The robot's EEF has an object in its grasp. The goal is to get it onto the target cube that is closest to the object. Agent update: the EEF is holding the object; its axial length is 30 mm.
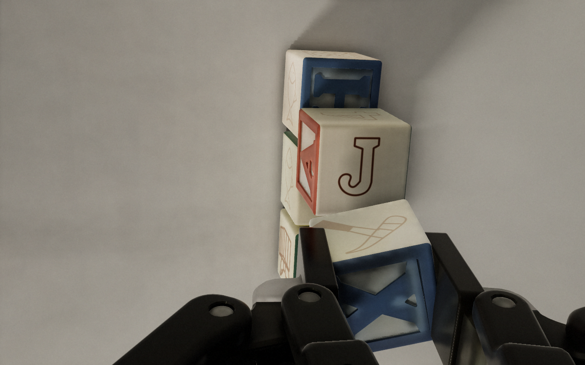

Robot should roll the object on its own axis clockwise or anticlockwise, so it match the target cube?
clockwise
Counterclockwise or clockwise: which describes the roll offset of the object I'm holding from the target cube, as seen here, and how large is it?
Counterclockwise, 14.8°.
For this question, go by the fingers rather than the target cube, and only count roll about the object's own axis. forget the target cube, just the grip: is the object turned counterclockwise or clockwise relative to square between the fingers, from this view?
counterclockwise
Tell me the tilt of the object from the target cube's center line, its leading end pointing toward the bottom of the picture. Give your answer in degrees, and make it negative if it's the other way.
-3.0
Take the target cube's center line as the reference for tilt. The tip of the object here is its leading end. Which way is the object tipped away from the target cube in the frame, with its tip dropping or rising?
rising
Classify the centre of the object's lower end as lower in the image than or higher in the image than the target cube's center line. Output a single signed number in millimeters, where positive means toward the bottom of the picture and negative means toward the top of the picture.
-2.0
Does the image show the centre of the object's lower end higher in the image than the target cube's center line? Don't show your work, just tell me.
yes
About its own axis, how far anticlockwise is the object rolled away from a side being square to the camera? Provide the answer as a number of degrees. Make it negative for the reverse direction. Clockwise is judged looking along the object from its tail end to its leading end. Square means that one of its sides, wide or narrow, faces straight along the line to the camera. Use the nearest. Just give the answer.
-6.4
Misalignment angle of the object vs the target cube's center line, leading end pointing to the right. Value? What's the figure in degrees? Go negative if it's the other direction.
9.7
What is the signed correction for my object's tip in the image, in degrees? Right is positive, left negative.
-9.7°
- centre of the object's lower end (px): [365, 250]
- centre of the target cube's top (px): [334, 206]
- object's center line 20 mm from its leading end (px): [376, 283]
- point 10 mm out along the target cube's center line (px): [341, 215]
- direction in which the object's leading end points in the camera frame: [-0.04, -0.35, 0.94]
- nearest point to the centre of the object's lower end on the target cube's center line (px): [374, 255]
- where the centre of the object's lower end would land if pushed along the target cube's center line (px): [327, 202]
